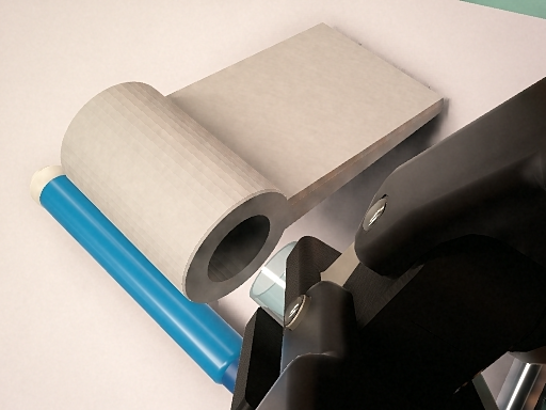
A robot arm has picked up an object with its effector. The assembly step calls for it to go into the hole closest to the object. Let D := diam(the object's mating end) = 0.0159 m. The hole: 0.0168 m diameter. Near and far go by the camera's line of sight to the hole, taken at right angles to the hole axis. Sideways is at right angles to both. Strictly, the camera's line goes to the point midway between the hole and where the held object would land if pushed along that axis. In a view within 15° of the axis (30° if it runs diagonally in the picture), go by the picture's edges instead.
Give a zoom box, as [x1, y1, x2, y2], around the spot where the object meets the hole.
[170, 170, 350, 350]
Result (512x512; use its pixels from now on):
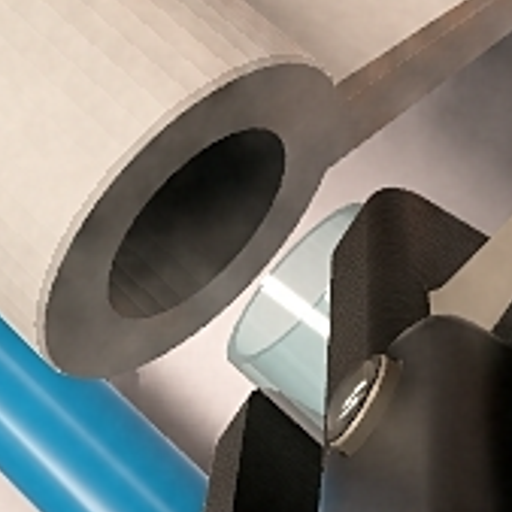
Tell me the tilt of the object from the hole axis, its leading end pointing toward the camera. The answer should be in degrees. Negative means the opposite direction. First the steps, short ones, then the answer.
Leading end at (299, 284)
10 mm back along its center line: (398, 370)
If it were straight, that would be at (394, 369)
The difference has a component of 4.4 px away from the camera
At about 4.28 px/mm, that's 4.4 / 4.28 = 1.0 mm
Its tail end leans asin(1.0 / 10) = 6° that way, so its leading end points toward the camera
Final answer: 6
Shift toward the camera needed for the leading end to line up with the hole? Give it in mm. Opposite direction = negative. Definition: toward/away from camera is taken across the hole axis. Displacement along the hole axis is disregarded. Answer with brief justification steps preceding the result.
Leading end at (299, 284), hole at (199, 225)
Gap along the axis ≈ 4.2 mm
Pushed straight in, it lands at (260, 250)
Its miss has a component of 62.2 px away from the camera
Scale that way ≈ 5.67 px/mm
Offset = 62.2 / 5.67 = 11.0 mm
Final answer: 11.0
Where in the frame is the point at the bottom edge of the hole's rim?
(118, 315)
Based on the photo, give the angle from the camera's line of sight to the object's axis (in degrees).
74°
